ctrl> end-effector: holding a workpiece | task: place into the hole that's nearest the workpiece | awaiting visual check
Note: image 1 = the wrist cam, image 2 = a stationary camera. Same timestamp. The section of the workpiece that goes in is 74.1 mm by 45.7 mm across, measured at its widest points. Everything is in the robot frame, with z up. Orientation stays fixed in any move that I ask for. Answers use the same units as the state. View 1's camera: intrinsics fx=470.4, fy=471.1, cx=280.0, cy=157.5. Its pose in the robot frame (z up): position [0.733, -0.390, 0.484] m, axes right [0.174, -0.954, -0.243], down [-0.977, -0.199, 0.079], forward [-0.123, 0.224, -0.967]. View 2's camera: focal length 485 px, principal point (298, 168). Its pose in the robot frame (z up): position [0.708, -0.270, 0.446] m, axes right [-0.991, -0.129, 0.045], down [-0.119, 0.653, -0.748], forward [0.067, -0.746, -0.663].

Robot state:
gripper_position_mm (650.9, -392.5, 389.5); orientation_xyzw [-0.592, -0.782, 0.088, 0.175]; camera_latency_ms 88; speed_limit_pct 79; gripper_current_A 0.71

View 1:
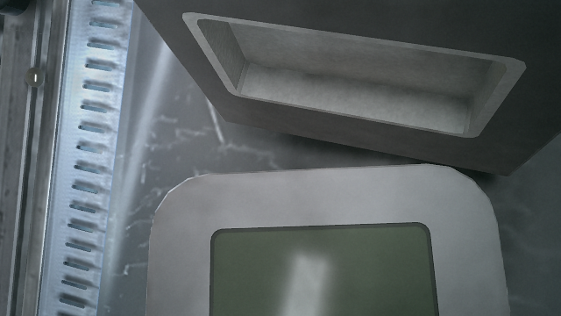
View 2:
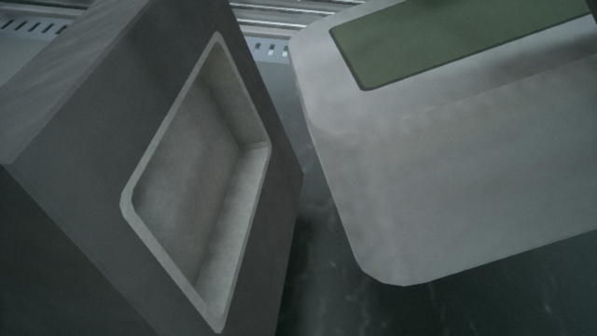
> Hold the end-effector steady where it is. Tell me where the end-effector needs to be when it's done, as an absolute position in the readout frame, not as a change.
(650.9, -392.5, 389.5)
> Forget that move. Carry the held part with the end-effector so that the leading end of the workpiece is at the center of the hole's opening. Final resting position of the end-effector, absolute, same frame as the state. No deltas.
(679.5, -392.6, 378.3)
